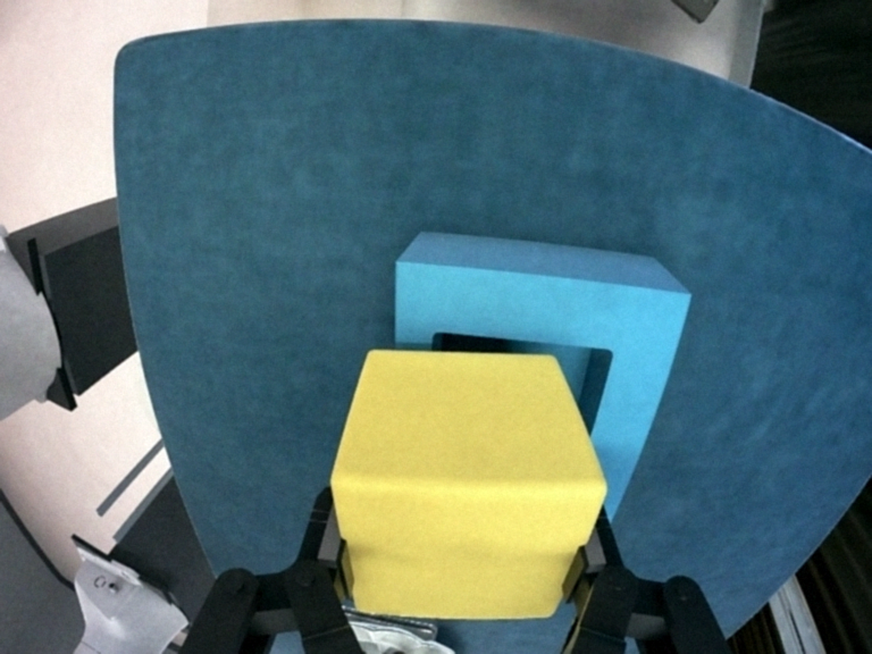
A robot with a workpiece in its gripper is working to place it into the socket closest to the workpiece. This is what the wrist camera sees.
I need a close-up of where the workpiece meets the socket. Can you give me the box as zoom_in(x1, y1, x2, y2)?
zoom_in(230, 184, 700, 654)
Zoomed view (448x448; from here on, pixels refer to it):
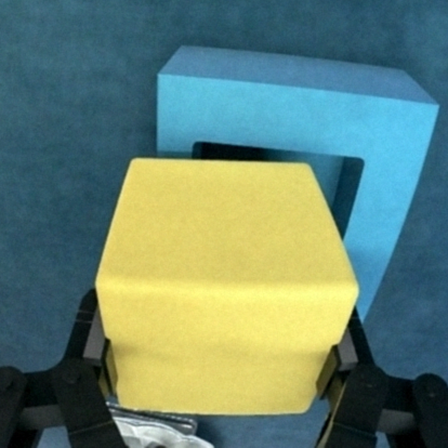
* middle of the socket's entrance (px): (268,220)
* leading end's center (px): (216,230)
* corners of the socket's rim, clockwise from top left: (191,139), (366,158), (329,284), (185,269)
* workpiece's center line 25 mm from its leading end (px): (216,270)
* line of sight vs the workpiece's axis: 38°
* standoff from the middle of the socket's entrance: 0.009 m
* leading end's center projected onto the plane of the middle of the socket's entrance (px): (218,217)
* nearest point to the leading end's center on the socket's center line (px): (268,233)
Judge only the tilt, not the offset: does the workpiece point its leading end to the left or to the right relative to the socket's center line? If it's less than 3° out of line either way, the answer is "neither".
left
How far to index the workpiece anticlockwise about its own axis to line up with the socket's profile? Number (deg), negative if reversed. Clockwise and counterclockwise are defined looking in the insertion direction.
-1
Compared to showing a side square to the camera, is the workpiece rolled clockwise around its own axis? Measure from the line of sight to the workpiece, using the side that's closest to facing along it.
yes
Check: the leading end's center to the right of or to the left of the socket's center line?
left
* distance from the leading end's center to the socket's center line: 0.022 m
